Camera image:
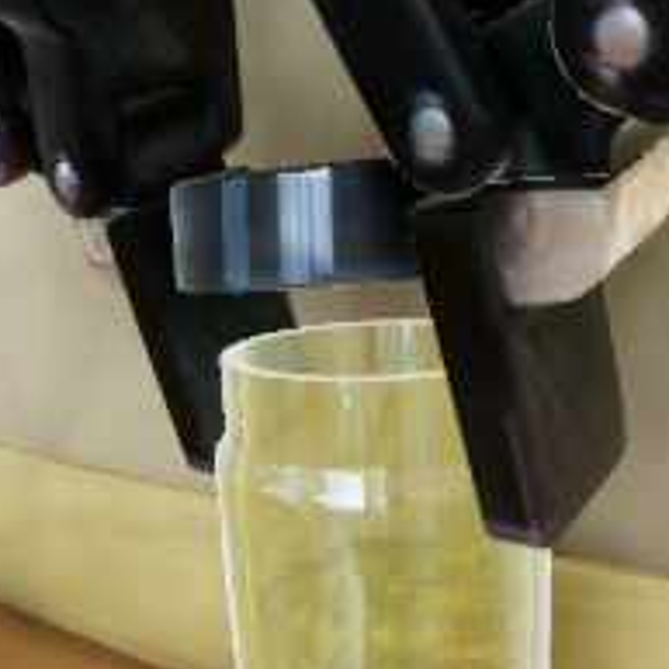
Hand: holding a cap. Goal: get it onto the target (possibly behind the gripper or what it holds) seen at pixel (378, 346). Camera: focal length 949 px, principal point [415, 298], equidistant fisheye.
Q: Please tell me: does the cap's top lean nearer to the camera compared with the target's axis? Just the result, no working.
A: No

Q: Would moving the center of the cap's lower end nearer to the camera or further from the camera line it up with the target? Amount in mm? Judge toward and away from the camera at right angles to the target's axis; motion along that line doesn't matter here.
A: Unclear from this view: probably between 2 mm nearer and 8 mm further. I'd look again from closer, or from another side.

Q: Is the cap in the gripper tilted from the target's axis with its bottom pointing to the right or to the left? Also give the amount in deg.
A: 2.0° right

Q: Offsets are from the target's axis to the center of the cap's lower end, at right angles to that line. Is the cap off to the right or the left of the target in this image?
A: The left
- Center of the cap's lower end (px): [363, 273]
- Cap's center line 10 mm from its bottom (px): [357, 188]
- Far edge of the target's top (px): [376, 321]
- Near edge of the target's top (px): [381, 380]
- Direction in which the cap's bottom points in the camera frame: [0.07, 0.99, 0.08]
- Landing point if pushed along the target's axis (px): [367, 349]
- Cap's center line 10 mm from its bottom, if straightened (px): [360, 188]
